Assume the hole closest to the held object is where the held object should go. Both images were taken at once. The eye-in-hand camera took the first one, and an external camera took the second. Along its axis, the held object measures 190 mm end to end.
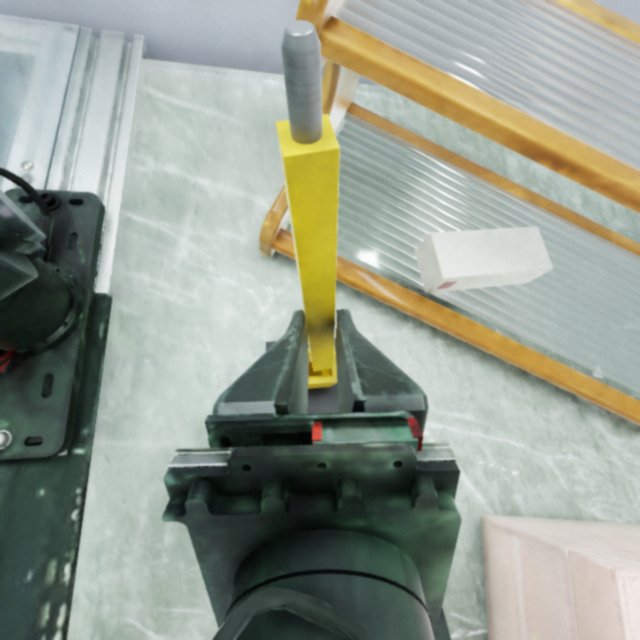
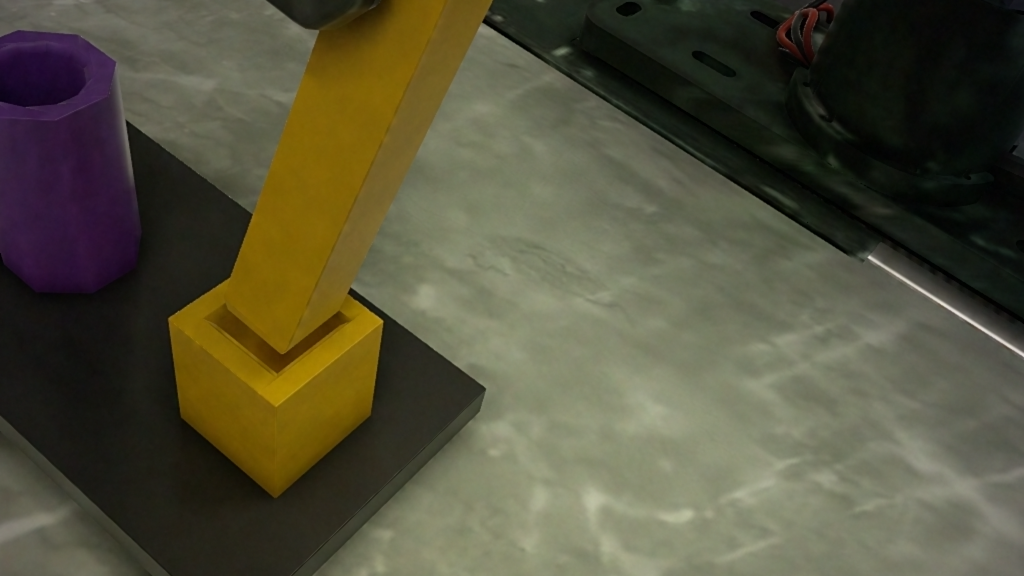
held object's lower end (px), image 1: (321, 361)
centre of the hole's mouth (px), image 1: (318, 364)
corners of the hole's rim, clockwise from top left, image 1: (305, 353), (329, 352), (331, 376), (307, 377)
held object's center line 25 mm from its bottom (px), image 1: (320, 348)
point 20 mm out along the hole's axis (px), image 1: (323, 359)
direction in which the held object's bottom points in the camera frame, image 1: [0.03, 0.45, 0.89]
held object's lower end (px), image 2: (278, 314)
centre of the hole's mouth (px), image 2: (278, 319)
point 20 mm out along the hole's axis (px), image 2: (279, 239)
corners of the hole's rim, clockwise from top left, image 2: (206, 318), (280, 268), (348, 320), (276, 375)
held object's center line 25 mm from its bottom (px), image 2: (321, 214)
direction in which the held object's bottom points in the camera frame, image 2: [-0.43, 0.63, 0.65]
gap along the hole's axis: 4.0 mm
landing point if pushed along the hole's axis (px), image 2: (277, 329)
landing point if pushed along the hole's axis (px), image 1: (320, 362)
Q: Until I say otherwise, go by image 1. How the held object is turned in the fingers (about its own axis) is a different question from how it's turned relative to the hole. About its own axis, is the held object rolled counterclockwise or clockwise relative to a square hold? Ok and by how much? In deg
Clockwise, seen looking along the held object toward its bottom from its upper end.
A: 10° counterclockwise
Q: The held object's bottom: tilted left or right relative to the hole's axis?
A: right
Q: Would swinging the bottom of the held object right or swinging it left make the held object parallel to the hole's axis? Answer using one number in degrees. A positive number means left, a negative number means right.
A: 11
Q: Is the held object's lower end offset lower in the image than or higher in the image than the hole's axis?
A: higher
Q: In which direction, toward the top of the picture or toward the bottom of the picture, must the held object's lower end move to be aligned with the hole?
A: down
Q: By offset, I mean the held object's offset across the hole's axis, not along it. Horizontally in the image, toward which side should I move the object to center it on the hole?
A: The left.
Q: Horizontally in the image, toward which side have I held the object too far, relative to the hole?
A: The right.
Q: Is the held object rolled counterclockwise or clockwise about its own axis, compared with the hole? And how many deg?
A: 5° counterclockwise
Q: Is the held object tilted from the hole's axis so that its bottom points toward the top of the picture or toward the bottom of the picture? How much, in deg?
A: 9° down
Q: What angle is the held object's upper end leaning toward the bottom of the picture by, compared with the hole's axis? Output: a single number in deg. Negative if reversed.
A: -9
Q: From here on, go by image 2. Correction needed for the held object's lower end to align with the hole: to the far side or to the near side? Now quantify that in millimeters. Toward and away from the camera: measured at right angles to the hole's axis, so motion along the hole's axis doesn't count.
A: 2.2 mm to the far side
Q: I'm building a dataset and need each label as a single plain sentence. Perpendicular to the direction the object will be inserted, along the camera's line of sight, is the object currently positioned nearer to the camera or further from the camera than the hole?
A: It is positioned nearer to the camera.
